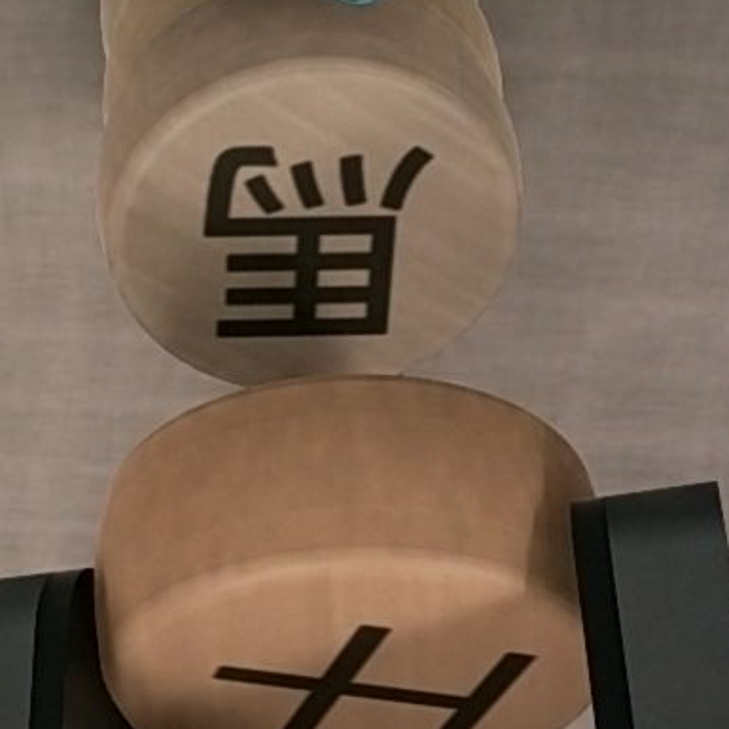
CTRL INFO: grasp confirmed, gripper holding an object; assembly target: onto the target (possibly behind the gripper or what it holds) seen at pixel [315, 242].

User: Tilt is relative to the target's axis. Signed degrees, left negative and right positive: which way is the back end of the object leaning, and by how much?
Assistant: -4.7°
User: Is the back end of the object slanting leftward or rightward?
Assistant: It slants leftward.
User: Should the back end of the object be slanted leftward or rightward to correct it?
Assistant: It should be slanted rightward.
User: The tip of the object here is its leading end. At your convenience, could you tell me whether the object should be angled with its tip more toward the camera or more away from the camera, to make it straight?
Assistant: Away
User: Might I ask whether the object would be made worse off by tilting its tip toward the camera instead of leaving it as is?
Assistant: Yes
